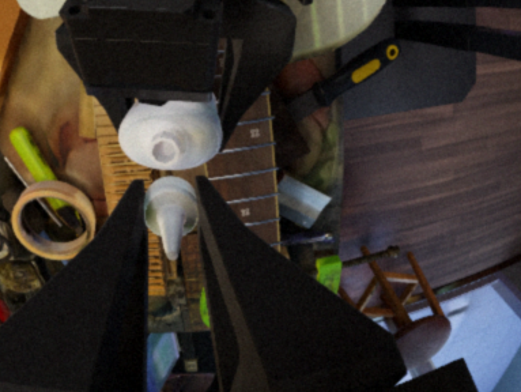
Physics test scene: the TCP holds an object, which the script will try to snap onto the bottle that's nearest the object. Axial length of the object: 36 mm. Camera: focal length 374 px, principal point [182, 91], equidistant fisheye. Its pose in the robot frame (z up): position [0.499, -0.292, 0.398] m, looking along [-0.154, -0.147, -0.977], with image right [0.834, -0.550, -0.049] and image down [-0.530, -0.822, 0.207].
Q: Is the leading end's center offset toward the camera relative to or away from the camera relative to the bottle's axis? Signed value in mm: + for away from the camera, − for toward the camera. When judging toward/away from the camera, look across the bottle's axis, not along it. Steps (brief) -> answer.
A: Leading end at [170, 201], bottle at [163, 152]
Gap along the axis ≈ 31.4 mm
Pushed straight on, it lands at [177, 162]
Its miss has a component of 7.3 px away from the camera
Scale that way ≈ 2.39 px/mm
Offset = 7.3 / 2.39 = 3.1 mm
Final answer: 3.1
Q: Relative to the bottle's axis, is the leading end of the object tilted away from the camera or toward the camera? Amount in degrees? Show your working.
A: If it were straight, the object would be seen about 29° from end-on
It's seen about 20° from end-on
Its back end leans 29 - 20 = 9° toward the camera, so its leading end points away from the camera
Final answer: away, 9°
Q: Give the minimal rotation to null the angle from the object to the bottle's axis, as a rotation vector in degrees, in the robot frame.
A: [4, -9, 0]
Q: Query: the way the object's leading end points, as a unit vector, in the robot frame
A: [-0.15, -0.07, -0.99]
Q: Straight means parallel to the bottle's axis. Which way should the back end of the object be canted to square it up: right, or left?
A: It should be canted left.
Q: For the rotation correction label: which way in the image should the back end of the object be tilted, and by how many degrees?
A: Left, 3°
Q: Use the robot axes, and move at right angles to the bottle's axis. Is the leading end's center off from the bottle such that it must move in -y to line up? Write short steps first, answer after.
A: Move right ≈ -5.8 mm, along [0.71, -0.71, 0.00]
Move away from the camera ≈ -3.1 mm, along [-0.71, -0.71, 0.00]
y: -5.8 × -0.71 + -3.1 × -0.71 = 6.3 mm
Final answer: no
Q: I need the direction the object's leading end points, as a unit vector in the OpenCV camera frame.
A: [-0.04, -0.06, 1.00]
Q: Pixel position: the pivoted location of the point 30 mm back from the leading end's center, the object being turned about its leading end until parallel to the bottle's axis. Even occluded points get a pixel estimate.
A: [161, 260]
